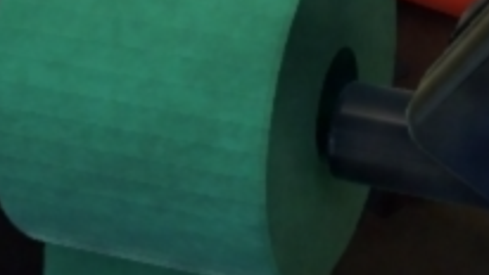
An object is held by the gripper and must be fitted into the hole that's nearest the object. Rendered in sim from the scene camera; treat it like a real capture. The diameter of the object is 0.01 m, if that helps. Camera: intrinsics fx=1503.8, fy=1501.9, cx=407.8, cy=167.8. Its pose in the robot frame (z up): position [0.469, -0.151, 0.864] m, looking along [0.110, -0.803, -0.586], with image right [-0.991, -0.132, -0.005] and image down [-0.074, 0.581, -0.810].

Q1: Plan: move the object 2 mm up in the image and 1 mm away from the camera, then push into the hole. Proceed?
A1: Yes. It's already straight, so go ahead.
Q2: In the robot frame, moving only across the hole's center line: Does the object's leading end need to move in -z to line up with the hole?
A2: No
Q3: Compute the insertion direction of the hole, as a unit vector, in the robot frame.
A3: [0.98, -0.18, 0.00]
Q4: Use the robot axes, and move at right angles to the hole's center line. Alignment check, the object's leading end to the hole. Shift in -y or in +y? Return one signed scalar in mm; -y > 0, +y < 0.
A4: 2
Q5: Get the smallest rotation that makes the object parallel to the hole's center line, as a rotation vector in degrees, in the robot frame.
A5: [0, 1, 0]
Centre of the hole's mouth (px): [337, 106]
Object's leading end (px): [342, 129]
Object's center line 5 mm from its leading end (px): [390, 139]
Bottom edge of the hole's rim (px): [327, 167]
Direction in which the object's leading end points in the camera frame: [-0.95, -0.19, 0.23]
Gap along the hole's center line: 1 mm
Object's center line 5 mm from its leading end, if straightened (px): [390, 138]
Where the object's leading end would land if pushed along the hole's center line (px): [329, 127]
